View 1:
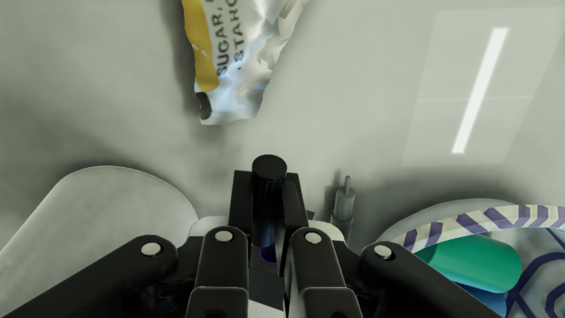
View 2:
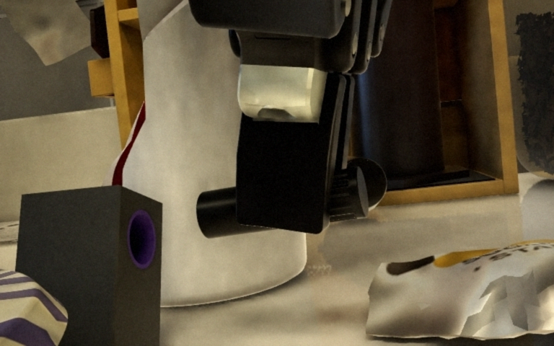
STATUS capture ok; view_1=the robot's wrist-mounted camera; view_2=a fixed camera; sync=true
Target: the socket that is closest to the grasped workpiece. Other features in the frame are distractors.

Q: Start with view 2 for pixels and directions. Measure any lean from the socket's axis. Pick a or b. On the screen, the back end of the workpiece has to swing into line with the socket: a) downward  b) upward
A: a
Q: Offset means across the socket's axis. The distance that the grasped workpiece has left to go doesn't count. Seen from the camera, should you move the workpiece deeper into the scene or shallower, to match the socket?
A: Shallower
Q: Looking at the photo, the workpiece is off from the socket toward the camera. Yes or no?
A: No
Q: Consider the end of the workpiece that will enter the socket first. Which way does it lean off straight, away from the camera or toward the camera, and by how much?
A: Away from the camera, 4°
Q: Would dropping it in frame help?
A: Yes
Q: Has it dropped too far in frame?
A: No
